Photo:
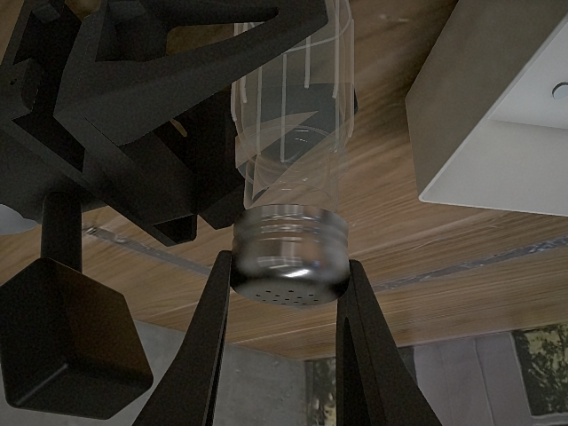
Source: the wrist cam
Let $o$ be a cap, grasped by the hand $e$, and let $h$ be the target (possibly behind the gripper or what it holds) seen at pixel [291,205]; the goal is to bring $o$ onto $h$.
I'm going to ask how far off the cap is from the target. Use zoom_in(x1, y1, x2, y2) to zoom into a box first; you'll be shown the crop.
zoom_in(180, 100, 400, 320)
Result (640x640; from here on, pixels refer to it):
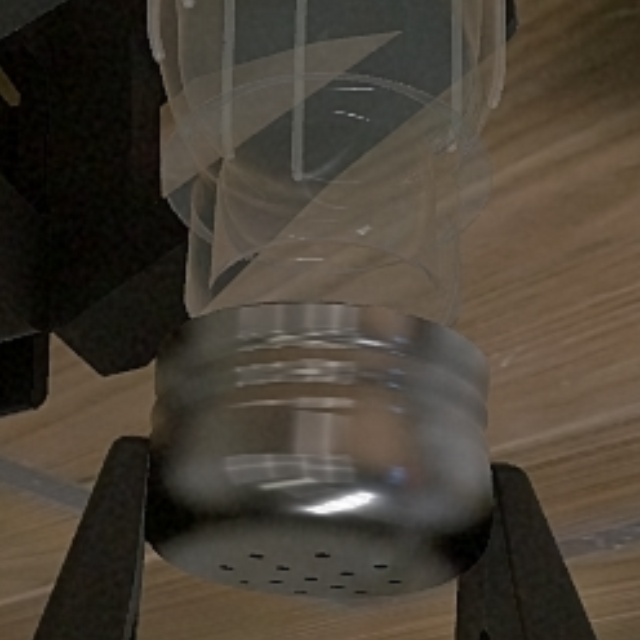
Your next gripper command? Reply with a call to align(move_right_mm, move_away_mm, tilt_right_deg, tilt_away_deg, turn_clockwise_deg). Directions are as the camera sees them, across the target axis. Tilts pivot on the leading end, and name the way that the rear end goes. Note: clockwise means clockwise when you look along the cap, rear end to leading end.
align(0.0, 5.5, 1, -6, 0)
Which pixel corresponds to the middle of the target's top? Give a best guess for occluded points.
[323, 305]
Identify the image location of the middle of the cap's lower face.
[322, 368]
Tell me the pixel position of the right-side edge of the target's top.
[464, 309]
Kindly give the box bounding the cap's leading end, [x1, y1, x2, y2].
[156, 299, 490, 423]
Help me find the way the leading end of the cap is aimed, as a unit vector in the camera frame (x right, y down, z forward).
[0.06, -0.92, 0.39]
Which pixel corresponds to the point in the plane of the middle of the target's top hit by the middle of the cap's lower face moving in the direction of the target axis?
[324, 279]
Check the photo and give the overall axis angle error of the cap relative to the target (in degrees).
6 deg
